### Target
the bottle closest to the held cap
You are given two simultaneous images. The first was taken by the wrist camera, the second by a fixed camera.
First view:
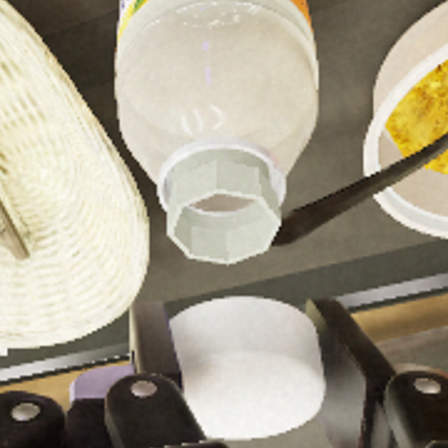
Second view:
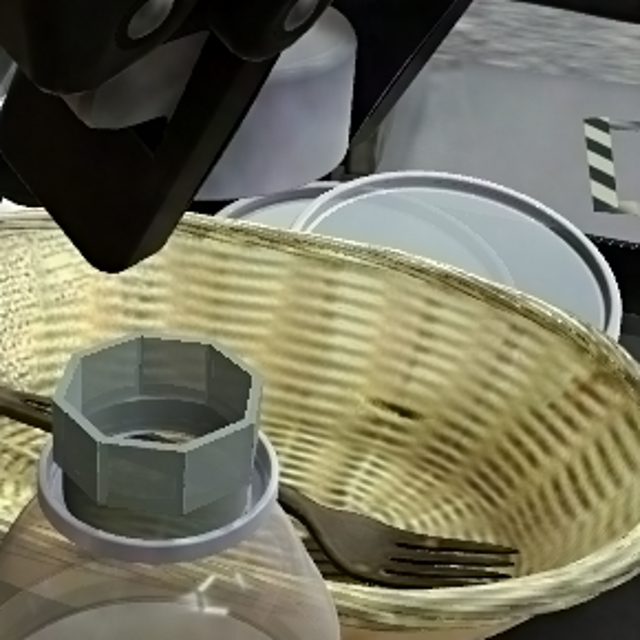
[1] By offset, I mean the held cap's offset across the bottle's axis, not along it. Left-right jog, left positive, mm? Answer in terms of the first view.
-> 1 mm
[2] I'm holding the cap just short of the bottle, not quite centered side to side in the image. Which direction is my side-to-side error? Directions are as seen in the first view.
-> Rightward.
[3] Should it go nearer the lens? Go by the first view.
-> No
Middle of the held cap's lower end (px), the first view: (236, 344)
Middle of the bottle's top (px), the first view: (223, 229)
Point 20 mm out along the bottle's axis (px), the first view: (228, 291)
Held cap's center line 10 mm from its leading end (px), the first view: (240, 385)
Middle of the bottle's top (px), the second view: (159, 386)
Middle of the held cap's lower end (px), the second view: (201, 134)
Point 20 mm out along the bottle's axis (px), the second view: (162, 256)
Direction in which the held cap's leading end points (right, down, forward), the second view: [-0.06, 0.86, 0.51]
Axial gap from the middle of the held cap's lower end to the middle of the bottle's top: 38 mm
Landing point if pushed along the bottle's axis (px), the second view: (191, 404)
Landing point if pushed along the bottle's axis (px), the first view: (226, 213)
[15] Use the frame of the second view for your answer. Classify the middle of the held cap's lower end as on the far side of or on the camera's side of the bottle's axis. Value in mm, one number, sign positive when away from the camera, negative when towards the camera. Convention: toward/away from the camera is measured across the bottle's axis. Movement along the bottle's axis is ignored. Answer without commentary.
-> -4
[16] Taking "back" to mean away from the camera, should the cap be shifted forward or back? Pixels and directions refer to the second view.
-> back
